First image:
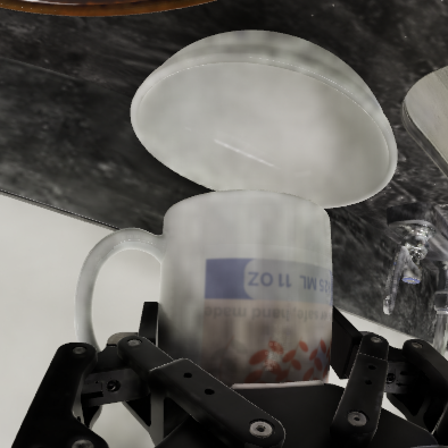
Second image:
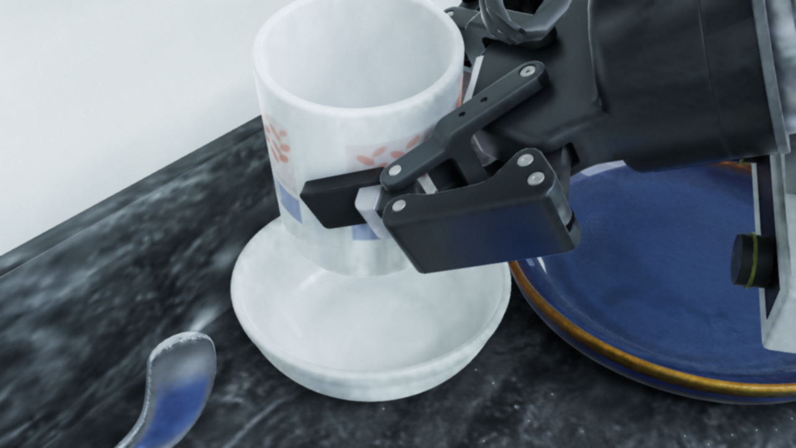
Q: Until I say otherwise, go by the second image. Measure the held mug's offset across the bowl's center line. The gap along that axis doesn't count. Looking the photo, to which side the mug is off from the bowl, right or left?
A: Left
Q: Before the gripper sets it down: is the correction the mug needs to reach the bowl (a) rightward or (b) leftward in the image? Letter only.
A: a
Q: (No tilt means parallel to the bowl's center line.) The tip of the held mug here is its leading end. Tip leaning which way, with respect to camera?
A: Away from the camera.
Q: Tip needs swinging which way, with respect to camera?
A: Toward the camera.
